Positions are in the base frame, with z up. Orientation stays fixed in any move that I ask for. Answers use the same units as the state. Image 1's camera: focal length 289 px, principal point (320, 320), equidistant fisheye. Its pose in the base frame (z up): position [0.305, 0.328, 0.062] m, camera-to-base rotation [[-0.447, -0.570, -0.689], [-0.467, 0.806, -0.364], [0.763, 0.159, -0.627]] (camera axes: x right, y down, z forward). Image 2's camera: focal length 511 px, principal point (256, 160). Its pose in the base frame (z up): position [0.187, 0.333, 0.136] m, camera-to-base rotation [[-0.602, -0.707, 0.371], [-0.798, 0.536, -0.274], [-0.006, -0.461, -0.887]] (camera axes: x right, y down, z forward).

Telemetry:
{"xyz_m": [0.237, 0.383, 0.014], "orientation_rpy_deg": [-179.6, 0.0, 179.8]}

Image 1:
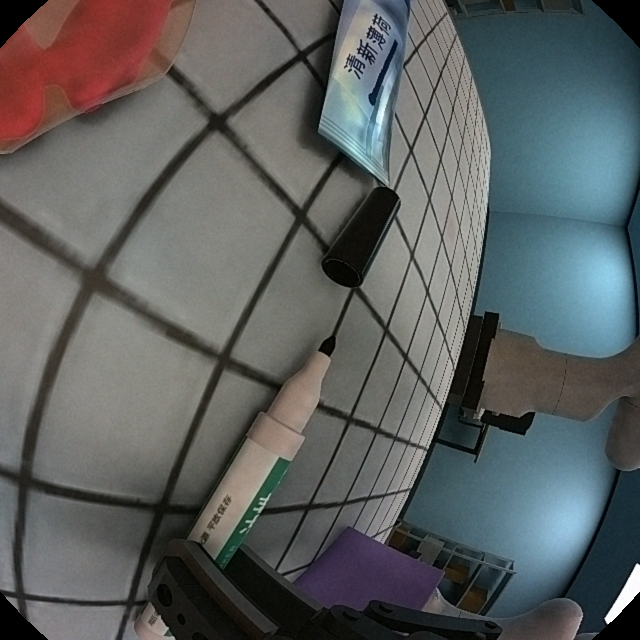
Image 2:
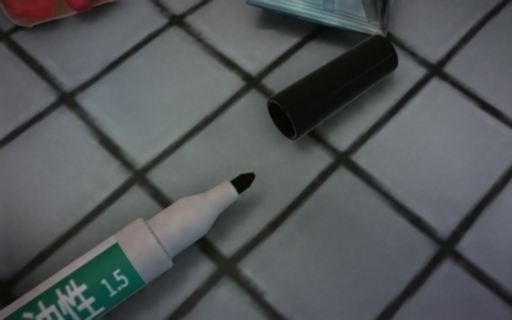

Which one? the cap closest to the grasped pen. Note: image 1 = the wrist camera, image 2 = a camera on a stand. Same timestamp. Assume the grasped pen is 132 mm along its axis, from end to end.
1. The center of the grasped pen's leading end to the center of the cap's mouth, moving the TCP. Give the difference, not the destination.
[0.010, -0.018, -0.002]

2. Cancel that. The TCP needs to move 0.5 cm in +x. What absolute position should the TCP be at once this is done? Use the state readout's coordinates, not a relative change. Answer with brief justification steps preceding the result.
Now at [0.237, 0.383, 0.014]
Move by [0.005, 0.000, 0.000]
x: 0.237 + 0.005 = 0.242
y: 0.383 + 0.000 = 0.383
z: 0.014 + 0.000 = 0.014
Final answer: [0.242, 0.383, 0.014]
